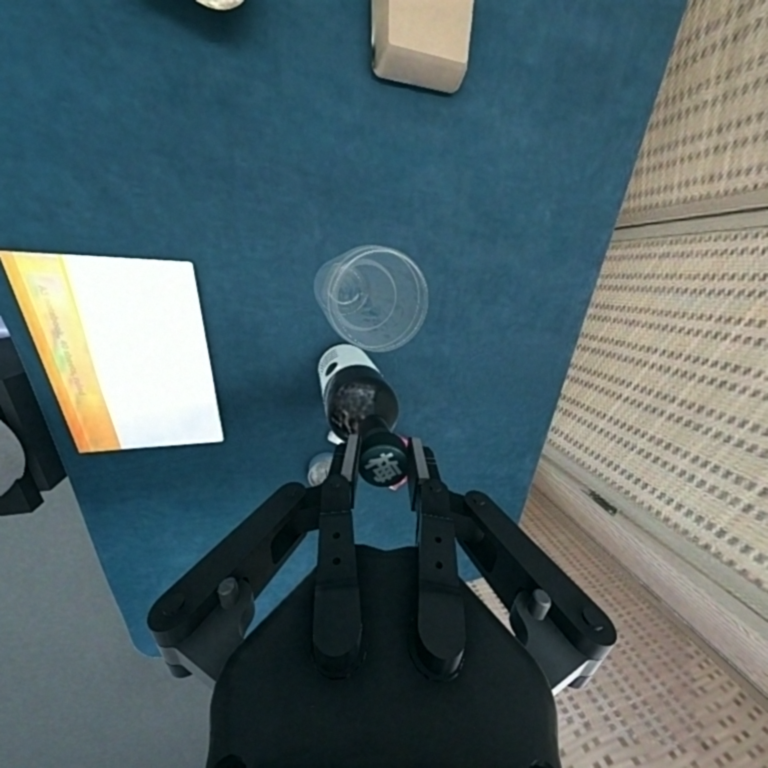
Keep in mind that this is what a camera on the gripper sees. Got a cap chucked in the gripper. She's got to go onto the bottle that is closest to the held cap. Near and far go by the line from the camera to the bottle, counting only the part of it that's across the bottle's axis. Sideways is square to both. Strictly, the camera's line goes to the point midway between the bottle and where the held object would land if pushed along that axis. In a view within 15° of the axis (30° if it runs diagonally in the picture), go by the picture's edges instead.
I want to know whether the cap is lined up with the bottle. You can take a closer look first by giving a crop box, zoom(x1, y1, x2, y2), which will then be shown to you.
zoom(310, 370, 430, 490)
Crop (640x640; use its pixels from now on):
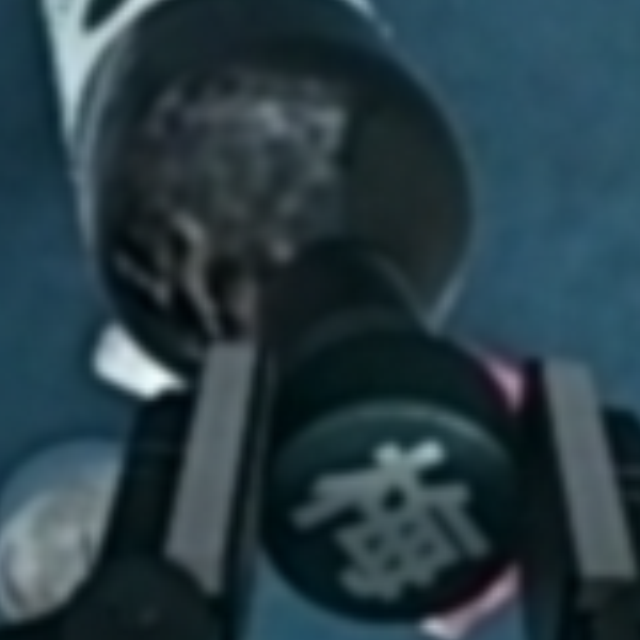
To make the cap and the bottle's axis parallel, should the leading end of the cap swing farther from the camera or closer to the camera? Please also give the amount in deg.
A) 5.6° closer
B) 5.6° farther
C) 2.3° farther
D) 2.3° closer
A
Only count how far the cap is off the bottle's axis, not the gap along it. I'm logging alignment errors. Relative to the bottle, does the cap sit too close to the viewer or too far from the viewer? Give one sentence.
It sits too close to the viewer.
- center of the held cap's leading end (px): (391, 438)
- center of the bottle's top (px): (360, 383)
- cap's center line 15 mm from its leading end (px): (392, 522)
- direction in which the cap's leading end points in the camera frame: [-0.01, -0.36, 0.93]
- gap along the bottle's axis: 28 mm
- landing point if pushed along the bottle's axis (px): (336, 316)
